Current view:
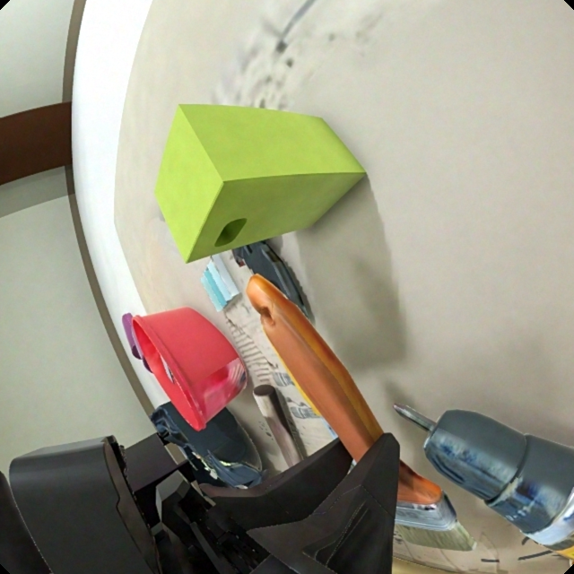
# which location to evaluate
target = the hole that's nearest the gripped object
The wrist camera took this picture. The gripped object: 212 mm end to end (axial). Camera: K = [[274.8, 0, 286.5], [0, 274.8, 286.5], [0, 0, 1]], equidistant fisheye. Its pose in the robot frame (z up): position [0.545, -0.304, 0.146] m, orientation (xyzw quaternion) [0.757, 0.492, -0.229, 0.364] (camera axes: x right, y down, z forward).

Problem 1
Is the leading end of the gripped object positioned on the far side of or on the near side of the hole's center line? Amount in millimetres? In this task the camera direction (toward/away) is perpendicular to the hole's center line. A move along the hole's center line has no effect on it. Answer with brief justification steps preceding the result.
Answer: Leading end at [252, 276], hole at [230, 233]
Gap along the axis ≈ 25.2 mm
Pushed straight in, it lands at [226, 229]
Its miss has a component of 5.0 px to the near side
Scale that way ≈ 0.83 px/mm
Offset = 5.0 / 0.83 = 6.0 mm
Final answer: Near side, 6.0 mm

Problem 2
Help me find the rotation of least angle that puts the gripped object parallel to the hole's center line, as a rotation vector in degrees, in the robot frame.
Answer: [1, -4, 0]

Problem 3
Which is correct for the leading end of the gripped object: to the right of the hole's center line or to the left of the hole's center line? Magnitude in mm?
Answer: Left, 0.8 mm

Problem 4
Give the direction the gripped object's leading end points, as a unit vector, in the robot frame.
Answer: [-0.98, -0.16, 0.08]

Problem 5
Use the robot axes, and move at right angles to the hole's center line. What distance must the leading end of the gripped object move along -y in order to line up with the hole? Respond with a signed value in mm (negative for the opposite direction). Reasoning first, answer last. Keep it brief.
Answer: Move right ≈ 0.8 mm, along [-0.09, 0.56, -0.83]
Move to the far side ≈ 6.1 mm, along [0.14, -0.81, -0.56]
y: 0.8 × 0.56 + 6.1 × -0.81 = -4.5 mm
Final answer: 4.5

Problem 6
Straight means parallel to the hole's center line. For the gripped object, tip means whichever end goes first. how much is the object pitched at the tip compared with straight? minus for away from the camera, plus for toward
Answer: +3°

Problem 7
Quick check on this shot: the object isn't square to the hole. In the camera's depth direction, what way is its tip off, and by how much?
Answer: Toward the camera, 3°

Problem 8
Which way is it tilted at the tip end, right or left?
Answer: left

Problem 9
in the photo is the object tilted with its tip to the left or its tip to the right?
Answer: left
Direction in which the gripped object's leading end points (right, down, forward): [-0.55, -0.83, 0.06]
